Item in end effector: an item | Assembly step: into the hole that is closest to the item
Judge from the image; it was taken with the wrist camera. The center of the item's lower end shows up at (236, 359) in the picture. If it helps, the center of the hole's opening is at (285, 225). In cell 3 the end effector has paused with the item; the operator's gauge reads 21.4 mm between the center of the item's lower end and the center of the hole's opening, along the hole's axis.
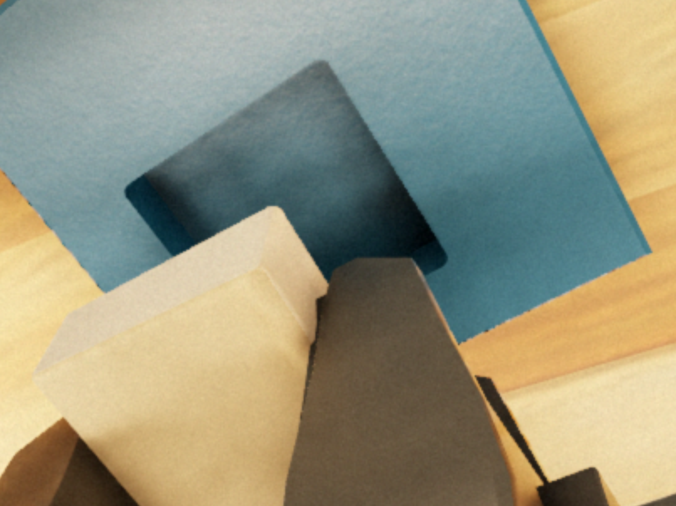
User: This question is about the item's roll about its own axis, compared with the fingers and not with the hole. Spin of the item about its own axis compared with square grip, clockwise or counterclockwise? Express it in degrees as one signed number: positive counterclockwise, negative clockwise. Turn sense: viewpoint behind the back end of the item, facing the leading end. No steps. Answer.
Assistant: -1

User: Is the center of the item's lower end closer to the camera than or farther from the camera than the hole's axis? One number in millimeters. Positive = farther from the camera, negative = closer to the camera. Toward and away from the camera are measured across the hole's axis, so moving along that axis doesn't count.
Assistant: 8.1

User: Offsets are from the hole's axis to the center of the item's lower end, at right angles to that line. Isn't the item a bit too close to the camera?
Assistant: No

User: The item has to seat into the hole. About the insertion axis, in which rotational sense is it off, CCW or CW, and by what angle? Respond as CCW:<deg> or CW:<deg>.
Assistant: CW:3

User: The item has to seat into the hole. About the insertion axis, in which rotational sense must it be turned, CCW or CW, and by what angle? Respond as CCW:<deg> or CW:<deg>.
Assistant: CCW:3

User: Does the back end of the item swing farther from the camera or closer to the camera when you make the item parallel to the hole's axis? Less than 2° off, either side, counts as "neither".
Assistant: neither

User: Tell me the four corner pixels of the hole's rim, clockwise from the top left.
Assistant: (120, 189), (323, 54), (451, 262), (255, 363)

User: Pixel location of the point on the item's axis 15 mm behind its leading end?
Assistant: (215, 437)

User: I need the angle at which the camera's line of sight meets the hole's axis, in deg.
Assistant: 25°

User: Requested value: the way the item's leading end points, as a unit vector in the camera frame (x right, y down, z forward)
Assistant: [0.12, -0.57, 0.81]

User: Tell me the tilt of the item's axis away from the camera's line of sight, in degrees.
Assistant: 34°

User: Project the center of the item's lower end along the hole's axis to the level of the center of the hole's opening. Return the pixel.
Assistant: (258, 275)
